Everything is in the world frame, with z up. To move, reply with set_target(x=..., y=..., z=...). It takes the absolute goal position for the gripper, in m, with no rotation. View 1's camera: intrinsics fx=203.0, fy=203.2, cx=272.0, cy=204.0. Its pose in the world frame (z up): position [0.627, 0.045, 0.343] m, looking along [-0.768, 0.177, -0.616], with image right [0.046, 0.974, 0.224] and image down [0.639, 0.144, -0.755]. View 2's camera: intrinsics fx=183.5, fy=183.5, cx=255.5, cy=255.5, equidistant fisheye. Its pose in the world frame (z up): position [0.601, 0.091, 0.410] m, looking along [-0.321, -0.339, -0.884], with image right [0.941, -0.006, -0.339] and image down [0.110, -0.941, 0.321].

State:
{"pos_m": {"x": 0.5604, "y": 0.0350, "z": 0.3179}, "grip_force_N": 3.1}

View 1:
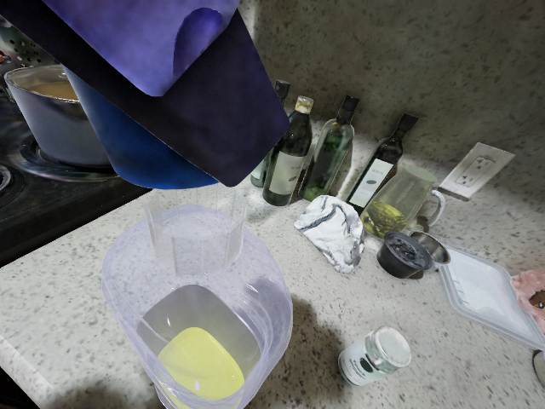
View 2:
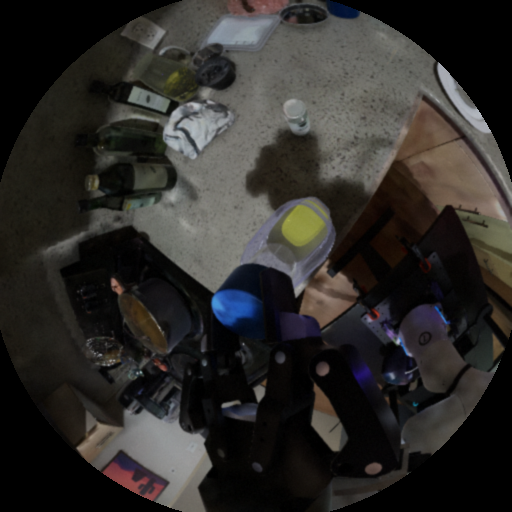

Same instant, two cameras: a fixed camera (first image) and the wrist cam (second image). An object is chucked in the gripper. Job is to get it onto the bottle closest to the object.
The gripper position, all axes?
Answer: {"x": 0.5604, "y": 0.0350, "z": 0.3179}
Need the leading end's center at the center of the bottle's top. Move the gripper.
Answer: set_target(x=0.5611, y=0.0373, z=0.2989)
